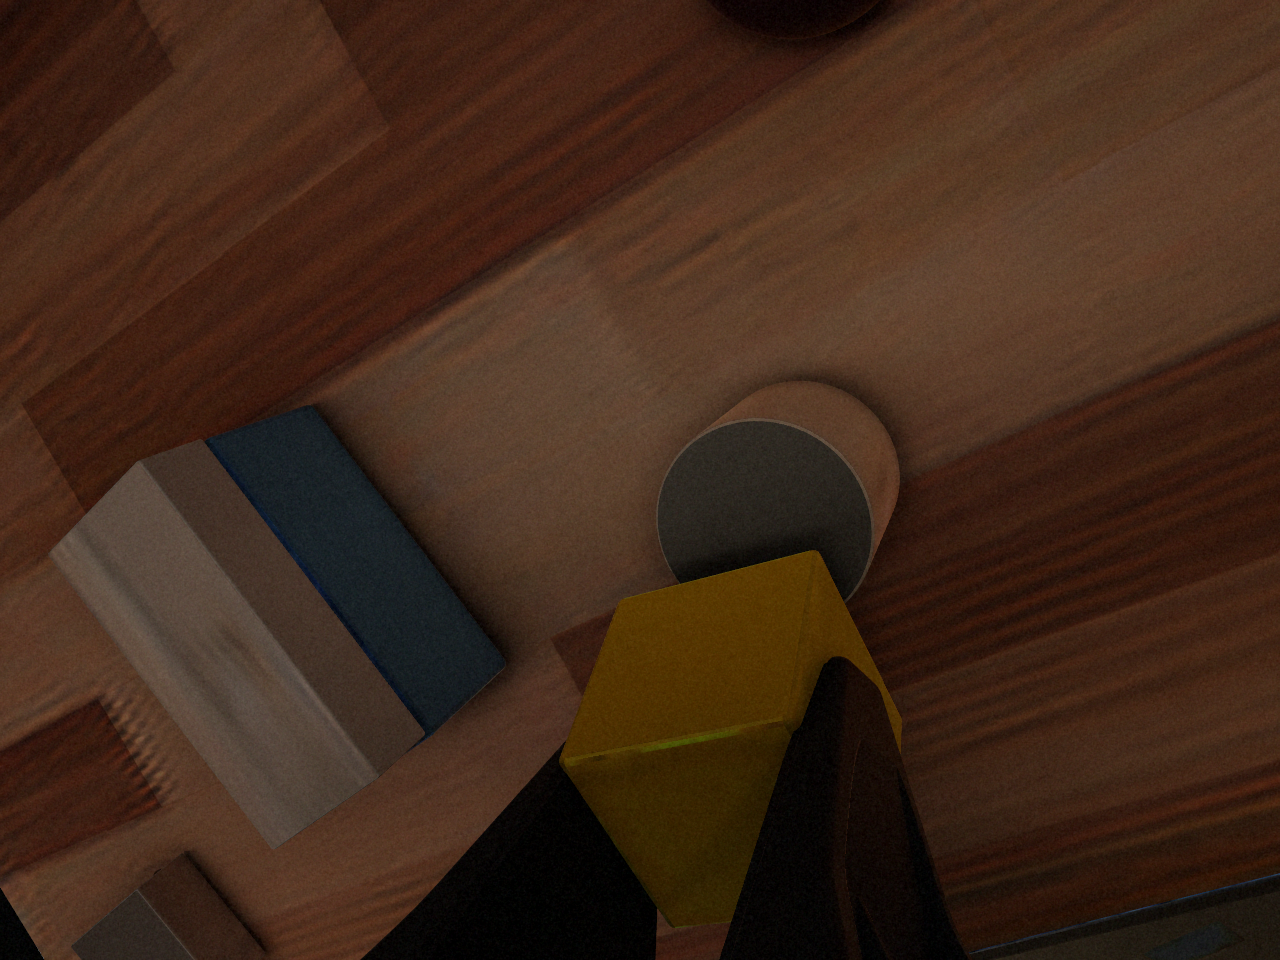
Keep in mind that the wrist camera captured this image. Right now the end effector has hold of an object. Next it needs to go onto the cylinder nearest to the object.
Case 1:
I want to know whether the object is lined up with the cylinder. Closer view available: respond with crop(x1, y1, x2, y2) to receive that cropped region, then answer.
crop(340, 220, 1070, 950)
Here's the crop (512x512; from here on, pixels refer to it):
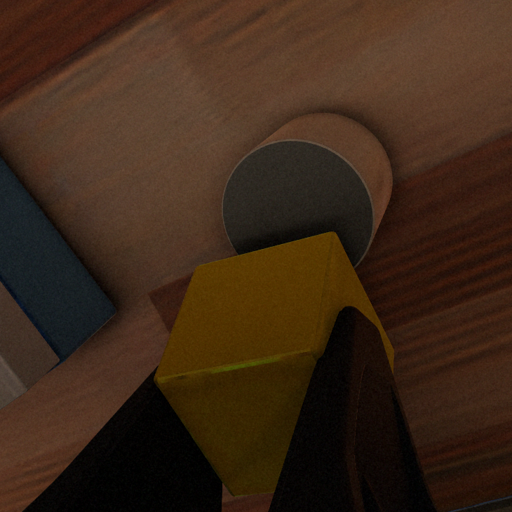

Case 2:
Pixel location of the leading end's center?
[294, 307]

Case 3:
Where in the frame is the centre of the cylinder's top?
[295, 216]

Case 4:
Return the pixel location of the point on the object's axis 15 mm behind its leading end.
[283, 365]

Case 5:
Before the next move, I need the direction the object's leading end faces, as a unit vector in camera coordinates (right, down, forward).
[0.22, -0.54, 0.81]

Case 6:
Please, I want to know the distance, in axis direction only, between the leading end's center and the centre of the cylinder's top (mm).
7.9

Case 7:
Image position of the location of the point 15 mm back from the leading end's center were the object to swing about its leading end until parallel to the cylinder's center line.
[274, 342]

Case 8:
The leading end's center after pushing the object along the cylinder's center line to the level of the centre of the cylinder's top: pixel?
[304, 290]

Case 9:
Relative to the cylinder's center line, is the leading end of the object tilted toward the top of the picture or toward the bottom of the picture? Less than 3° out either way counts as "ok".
up

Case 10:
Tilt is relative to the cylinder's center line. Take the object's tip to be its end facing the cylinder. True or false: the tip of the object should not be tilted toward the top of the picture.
True

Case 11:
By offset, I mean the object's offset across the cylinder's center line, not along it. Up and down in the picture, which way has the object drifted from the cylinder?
Down

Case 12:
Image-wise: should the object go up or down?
Up

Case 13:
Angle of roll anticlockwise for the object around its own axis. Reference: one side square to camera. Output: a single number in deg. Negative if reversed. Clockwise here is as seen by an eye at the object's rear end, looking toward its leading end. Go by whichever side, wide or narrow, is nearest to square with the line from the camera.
32

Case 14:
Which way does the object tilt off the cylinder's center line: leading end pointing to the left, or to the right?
left
